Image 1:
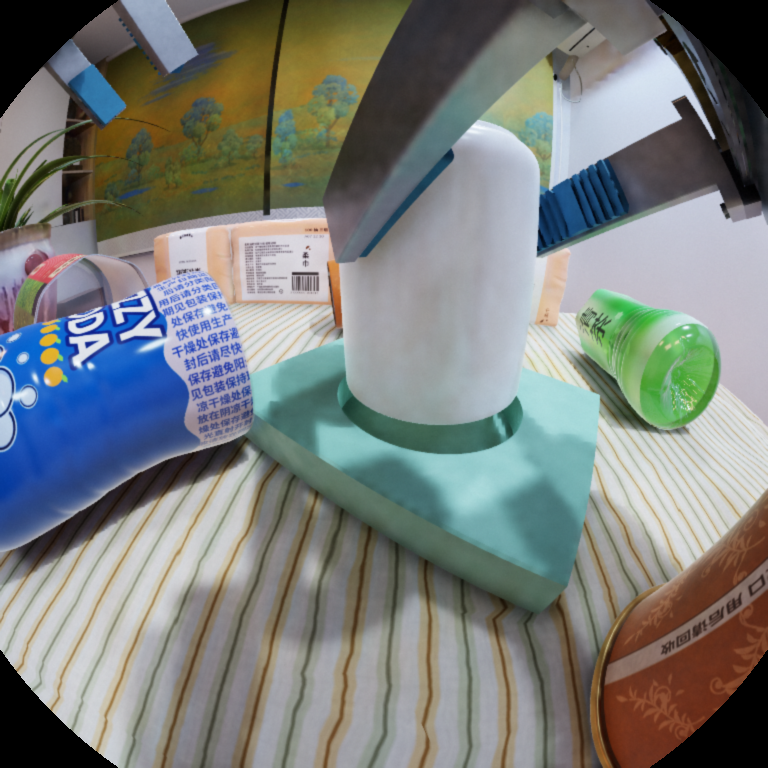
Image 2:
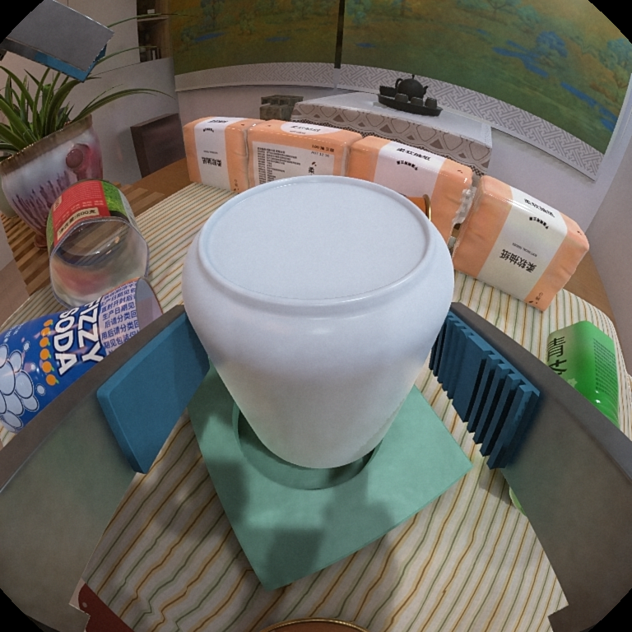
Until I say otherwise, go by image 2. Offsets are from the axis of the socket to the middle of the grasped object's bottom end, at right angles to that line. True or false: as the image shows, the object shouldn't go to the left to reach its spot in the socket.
False
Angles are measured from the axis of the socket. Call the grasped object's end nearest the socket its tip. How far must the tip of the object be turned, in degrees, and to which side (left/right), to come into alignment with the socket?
5 degrees, left
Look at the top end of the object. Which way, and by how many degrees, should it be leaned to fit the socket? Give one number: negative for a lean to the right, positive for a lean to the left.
-5°
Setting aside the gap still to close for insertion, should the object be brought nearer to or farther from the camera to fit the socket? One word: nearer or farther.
nearer
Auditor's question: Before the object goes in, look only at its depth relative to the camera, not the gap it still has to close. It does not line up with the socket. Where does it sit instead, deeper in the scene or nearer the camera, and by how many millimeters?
Deeper in the scene, 9 mm
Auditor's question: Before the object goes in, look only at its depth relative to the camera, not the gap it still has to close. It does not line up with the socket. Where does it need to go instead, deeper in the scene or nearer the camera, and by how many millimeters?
Nearer the camera, 9 mm
